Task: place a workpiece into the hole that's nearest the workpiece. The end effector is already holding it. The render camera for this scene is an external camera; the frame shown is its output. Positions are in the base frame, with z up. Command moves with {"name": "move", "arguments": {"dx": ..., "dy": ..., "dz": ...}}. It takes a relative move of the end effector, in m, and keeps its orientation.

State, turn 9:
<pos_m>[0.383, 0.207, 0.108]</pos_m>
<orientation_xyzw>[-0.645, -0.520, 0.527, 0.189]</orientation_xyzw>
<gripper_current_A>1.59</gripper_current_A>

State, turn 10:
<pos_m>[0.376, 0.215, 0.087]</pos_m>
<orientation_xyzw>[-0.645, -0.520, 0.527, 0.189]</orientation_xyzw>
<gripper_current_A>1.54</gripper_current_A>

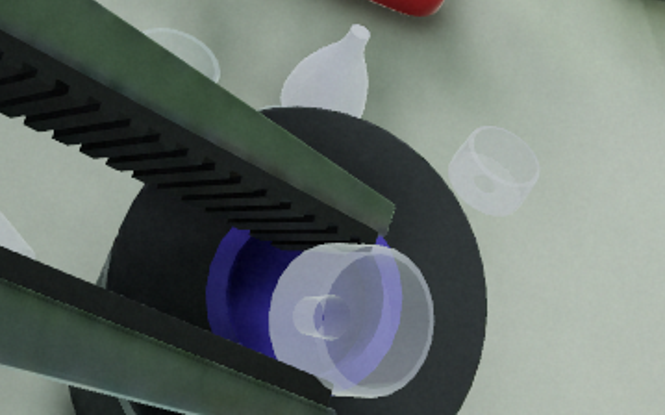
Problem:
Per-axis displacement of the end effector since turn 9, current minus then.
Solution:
[-0.007, 0.008, -0.021]

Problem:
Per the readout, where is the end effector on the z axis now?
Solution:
0.087
